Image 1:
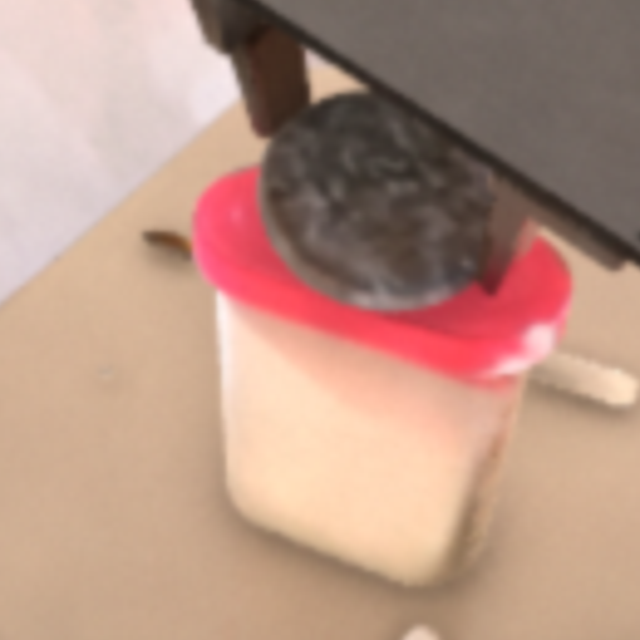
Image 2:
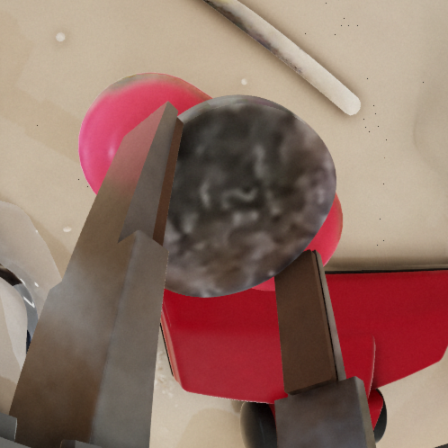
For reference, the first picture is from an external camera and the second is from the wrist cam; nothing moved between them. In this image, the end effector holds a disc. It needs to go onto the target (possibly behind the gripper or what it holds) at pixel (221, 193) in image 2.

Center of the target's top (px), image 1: (380, 239)
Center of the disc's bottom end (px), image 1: (384, 205)
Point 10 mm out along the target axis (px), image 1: (382, 208)
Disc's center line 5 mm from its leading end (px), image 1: (388, 193)
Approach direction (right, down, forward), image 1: [-0.06, 0.76, 0.65]
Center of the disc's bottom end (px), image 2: (229, 201)
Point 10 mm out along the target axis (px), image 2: (227, 201)
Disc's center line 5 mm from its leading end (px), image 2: (233, 210)
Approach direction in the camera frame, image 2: [-0.23, -0.29, 0.93]
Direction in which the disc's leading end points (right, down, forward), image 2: [-0.31, -0.51, 0.80]
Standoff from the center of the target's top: 10.9 mm
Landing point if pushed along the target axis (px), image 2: (223, 193)
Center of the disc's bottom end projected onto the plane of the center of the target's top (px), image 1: (381, 238)
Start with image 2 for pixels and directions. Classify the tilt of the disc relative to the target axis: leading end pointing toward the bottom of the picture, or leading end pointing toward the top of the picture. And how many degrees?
14° up
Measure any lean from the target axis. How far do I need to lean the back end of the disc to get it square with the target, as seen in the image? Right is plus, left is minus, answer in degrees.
-5°
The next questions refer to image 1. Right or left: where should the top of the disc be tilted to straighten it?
left
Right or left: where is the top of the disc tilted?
right
